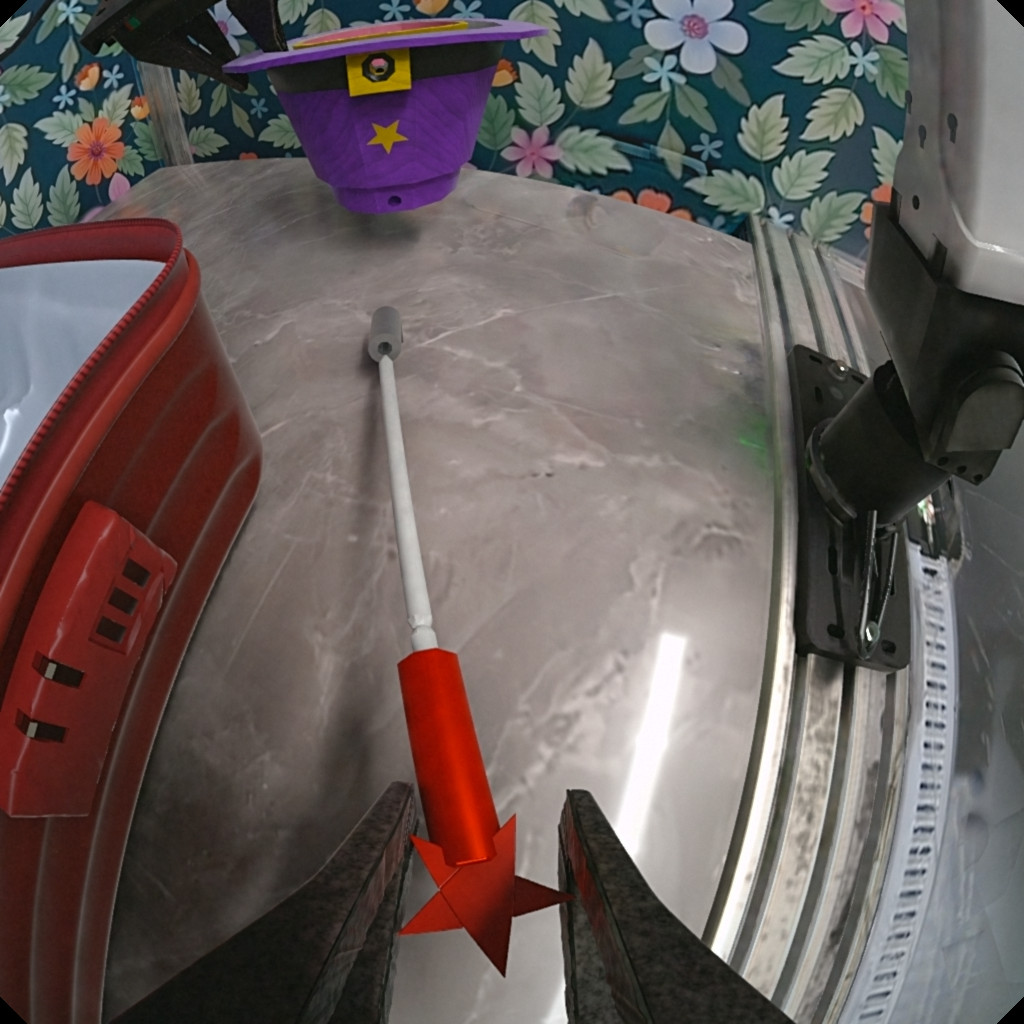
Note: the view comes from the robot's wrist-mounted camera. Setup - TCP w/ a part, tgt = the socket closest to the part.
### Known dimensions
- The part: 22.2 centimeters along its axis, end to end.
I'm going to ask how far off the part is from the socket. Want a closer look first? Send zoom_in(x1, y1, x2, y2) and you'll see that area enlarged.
zoom_in(340, 330, 440, 430)
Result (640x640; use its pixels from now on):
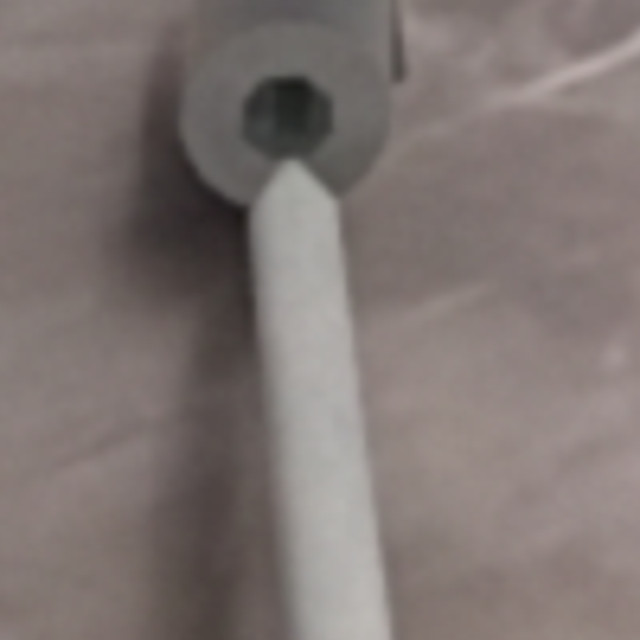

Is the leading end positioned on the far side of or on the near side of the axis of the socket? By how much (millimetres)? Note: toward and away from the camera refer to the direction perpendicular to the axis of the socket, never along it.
Far side, 4.2 mm

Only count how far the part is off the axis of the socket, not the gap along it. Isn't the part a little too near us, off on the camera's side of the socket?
No

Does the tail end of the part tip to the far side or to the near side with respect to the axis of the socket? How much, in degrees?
Far side, 1 degree

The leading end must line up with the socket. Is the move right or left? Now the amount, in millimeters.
Left, 0.4 mm

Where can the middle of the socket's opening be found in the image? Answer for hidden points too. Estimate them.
(286, 118)

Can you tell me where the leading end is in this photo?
(289, 171)

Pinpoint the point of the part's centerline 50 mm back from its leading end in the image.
(328, 555)

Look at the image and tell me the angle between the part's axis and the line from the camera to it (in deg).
27 degrees

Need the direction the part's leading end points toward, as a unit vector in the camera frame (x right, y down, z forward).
[-0.25, -0.70, 0.67]

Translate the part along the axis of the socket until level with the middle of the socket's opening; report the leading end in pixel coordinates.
(289, 170)

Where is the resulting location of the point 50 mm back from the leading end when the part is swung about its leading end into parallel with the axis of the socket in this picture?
(276, 543)

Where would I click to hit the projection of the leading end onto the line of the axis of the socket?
(286, 118)

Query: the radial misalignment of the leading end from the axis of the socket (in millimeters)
4.2 mm
